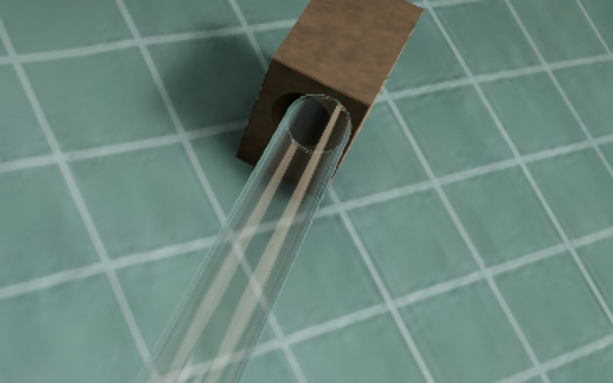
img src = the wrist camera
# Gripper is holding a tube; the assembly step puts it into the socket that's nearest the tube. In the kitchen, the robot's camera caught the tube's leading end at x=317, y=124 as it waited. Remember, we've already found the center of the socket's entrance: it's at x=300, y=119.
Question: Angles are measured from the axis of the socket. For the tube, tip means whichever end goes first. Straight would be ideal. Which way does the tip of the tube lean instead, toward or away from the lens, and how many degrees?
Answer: Away from the lens, 13°
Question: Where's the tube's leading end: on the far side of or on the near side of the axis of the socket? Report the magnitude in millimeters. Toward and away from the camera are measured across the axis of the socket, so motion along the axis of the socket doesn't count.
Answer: 15.4 mm to the near side
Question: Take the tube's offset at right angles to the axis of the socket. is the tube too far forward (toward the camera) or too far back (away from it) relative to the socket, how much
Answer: too far forward, 15.4 mm
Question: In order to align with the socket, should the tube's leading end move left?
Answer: yes
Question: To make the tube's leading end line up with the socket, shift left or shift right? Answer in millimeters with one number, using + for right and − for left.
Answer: -5.2
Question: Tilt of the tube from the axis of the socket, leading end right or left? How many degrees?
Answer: 2° left
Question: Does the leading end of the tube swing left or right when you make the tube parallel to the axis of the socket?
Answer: right
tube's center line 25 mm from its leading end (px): x=297, y=166
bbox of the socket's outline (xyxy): [270, 92, 331, 145]
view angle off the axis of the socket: 43°
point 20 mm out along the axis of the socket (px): x=276, y=159
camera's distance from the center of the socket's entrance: 30.1 cm
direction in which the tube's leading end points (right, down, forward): [0.37, -0.61, 0.70]
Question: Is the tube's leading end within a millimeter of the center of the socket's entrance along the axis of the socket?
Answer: no
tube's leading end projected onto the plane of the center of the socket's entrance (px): x=335, y=95
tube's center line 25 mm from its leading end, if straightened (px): x=286, y=178
